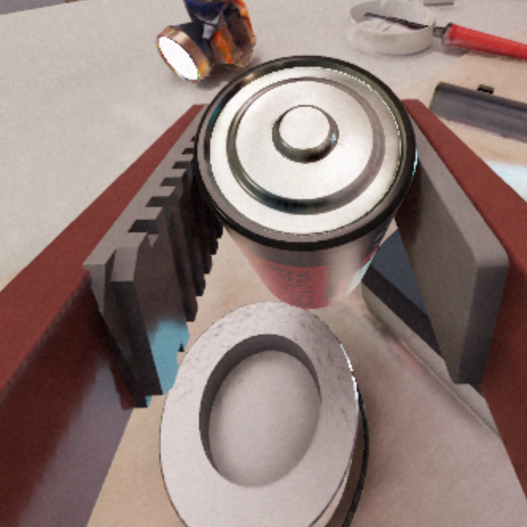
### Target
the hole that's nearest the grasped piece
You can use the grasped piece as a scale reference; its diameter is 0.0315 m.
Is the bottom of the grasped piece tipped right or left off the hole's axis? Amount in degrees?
right, 3.4°

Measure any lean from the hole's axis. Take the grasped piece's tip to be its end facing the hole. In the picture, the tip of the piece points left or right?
right

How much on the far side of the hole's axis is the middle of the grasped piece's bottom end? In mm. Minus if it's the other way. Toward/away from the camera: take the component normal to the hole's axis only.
20.4

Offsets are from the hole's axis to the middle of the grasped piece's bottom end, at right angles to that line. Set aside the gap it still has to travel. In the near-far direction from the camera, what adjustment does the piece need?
Move it nearer the camera.

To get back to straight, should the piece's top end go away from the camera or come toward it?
Away

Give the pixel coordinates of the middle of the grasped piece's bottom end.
[311, 243]

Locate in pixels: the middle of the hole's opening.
[260, 400]

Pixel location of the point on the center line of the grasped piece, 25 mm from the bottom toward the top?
[309, 212]

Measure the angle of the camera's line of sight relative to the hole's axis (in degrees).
15.5°

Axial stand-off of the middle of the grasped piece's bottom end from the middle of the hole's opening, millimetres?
39.3 mm

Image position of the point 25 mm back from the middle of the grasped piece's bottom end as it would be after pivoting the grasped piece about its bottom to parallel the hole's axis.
[309, 181]

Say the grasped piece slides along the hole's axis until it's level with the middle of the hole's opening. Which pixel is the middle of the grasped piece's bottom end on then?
[314, 309]

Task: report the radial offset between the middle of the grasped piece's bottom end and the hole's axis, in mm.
28.8 mm
